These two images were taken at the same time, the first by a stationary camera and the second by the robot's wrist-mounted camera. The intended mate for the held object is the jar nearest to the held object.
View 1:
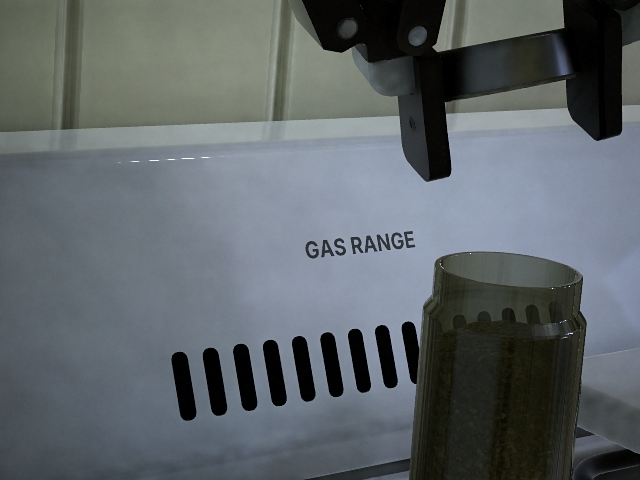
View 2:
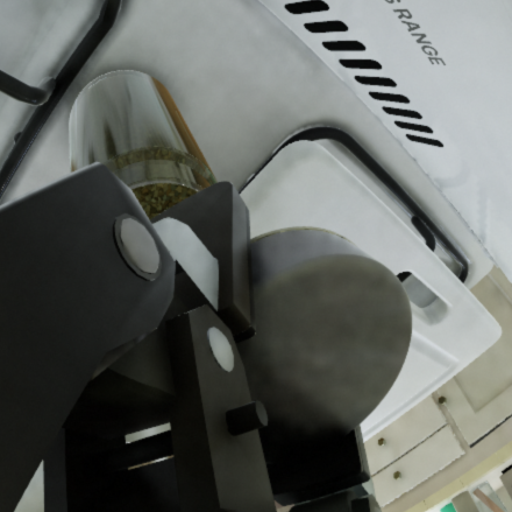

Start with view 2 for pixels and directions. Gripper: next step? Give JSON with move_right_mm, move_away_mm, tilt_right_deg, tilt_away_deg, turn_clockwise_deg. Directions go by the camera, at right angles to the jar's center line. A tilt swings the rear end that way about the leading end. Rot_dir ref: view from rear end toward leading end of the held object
{"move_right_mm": -18.9, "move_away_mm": 4.4, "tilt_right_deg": -8, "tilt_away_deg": 15, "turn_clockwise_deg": 0}
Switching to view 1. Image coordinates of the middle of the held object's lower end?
(500, 90)
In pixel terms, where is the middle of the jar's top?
(508, 268)
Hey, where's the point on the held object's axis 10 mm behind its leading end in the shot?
(494, 54)
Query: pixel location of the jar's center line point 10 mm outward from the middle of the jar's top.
(512, 233)
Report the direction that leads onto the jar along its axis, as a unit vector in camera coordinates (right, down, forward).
[-0.07, 0.97, 0.23]
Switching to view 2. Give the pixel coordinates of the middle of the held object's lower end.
(282, 335)
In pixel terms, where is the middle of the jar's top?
(156, 242)
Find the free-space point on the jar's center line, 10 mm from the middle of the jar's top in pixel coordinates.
(163, 267)
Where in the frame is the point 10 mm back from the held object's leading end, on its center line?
(306, 364)
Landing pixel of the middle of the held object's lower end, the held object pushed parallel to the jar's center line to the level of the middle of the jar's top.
(217, 204)
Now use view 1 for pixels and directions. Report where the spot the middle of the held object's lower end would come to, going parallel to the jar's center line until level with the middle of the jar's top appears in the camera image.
(485, 251)
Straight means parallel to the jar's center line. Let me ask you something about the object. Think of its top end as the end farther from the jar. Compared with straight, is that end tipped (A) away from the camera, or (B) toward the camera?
A
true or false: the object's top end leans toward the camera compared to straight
false
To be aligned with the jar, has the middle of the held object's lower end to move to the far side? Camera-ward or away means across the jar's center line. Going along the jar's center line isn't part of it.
No
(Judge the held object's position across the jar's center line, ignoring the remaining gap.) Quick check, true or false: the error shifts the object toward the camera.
False
